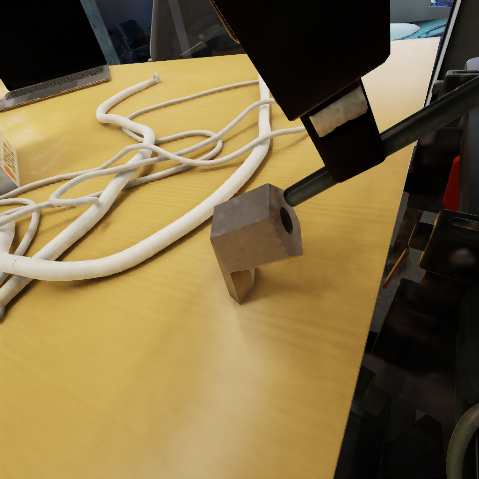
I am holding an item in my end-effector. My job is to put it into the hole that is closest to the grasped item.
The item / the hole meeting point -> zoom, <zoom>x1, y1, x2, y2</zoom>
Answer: <zoom>250, 140, 360, 250</zoom>
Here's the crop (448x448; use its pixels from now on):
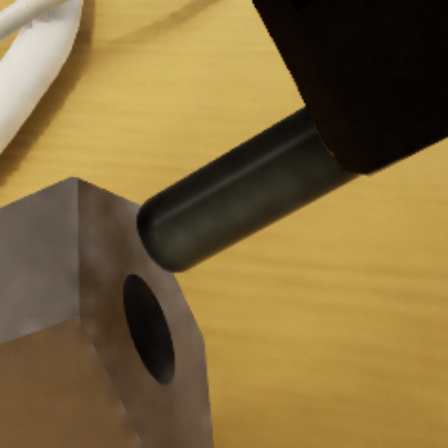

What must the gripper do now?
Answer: Tilt the item's back end 9° down in the image and 4° closer to the camera, pivoting on its leading end. Shift the item 9.7 mm down in the image. Then push it straight in.
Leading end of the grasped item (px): x=148, y=245
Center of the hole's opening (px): x=150, y=329
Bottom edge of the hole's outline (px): x=169, y=384
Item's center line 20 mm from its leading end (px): x=299, y=159
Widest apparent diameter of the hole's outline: 116 px
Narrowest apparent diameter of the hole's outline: 38 px
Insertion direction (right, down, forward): [-0.82, 0.28, 0.49]
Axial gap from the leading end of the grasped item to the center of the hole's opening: 3.5 mm
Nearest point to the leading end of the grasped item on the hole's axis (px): x=175, y=320
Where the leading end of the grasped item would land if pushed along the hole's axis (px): x=122, y=255
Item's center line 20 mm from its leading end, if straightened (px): x=308, y=183
